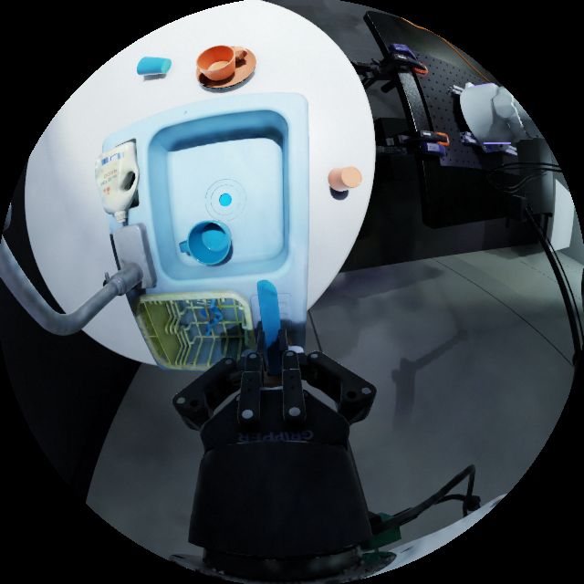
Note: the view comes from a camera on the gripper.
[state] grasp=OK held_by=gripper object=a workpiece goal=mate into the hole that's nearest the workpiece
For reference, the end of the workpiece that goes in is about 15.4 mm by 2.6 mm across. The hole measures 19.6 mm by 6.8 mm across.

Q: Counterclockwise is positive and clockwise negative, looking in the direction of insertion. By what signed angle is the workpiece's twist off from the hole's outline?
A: +19°

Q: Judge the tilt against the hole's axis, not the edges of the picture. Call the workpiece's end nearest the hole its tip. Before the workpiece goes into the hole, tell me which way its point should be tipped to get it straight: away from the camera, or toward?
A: Away

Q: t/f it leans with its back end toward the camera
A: false

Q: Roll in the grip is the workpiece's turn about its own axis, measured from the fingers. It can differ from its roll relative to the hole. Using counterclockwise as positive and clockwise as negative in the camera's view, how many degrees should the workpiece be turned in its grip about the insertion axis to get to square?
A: -19°

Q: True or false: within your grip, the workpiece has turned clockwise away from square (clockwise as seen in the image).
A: False
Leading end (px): (276, 374)
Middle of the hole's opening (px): (276, 373)
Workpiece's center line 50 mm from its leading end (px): (271, 334)
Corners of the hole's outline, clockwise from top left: (267, 371), (284, 370), (285, 375), (267, 376)
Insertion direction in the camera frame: [0.05, 0.89, 0.46]
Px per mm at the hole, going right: 0.9
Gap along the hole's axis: 2.8 mm
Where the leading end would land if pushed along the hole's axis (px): (276, 376)
